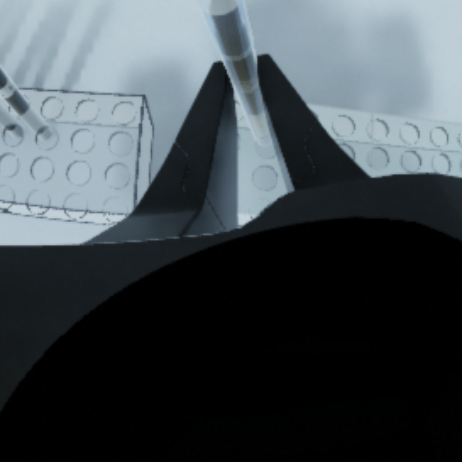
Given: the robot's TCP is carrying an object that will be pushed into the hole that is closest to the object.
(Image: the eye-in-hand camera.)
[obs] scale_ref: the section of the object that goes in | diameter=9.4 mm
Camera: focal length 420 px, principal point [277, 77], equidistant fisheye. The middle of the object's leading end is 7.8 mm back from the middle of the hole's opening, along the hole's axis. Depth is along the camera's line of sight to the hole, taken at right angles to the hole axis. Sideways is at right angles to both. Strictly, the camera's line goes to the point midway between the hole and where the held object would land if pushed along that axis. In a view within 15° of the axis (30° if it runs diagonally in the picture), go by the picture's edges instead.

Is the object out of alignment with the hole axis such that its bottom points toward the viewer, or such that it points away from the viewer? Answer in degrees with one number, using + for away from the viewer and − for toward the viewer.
+7
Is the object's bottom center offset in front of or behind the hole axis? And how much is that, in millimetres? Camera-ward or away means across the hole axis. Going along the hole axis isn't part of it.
Behind, 1 mm
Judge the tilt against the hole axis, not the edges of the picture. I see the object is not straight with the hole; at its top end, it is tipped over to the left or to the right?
It is tipped to the left.
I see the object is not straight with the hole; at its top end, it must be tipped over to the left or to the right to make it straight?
It must be tipped to the right.
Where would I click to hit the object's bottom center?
[265, 136]
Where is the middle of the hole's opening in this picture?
[267, 146]
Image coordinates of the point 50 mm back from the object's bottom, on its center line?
[251, 95]
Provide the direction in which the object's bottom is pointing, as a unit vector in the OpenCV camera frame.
[0.07, 0.42, 0.91]
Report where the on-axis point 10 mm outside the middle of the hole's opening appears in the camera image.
[270, 139]
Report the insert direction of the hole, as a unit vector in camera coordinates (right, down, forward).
[-0.16, 0.45, 0.88]
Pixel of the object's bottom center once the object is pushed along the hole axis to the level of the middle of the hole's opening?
[262, 141]
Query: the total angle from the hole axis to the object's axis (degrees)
13°
